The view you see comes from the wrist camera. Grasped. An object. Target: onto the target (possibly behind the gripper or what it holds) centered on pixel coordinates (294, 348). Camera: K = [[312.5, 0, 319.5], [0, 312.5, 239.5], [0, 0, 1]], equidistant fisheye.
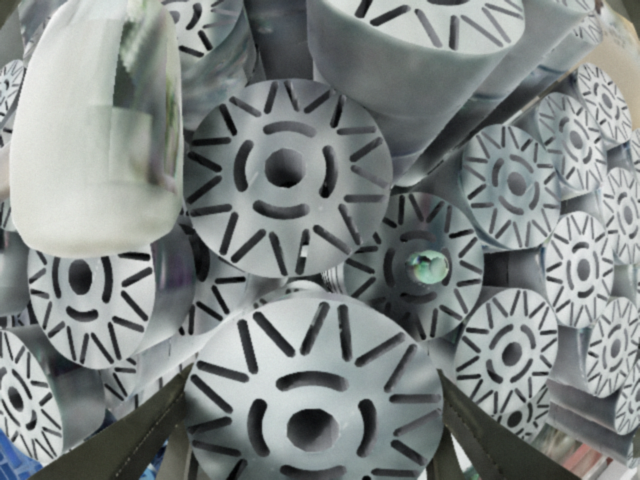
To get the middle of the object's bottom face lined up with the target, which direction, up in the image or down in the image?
down
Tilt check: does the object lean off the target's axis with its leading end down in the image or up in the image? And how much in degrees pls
1° down
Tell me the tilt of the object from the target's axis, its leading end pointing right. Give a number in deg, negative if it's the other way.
+1
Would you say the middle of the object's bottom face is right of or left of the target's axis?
right
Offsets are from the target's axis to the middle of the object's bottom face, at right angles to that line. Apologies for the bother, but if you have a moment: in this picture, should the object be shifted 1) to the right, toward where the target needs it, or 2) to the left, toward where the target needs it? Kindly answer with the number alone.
2
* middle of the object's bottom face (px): x=314, y=383
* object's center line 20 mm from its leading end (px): x=313, y=402
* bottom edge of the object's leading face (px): x=315, y=460
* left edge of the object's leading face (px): x=222, y=379
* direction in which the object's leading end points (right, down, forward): [0.00, 0.11, 0.99]
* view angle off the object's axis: 20°
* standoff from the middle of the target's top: 66.3 mm
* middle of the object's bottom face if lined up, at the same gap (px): x=284, y=389
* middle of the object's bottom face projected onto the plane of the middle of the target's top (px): x=314, y=344
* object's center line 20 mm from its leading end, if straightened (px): x=314, y=403
